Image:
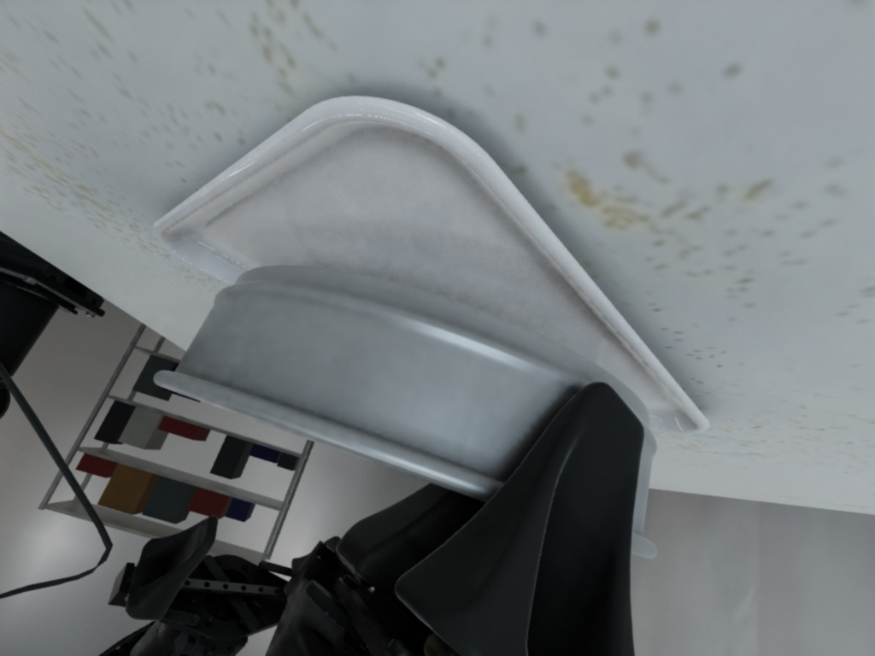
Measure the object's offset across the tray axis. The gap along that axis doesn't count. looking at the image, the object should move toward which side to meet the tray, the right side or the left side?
the right side

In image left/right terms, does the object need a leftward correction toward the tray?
No

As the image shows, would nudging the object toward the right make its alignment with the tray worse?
No

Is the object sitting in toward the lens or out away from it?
in

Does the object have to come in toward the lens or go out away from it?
out

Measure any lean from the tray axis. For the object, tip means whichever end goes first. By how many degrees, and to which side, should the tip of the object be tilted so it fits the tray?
1.8° to the left

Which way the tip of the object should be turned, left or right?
It should be turned to the left.

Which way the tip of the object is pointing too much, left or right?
It points too much to the right.
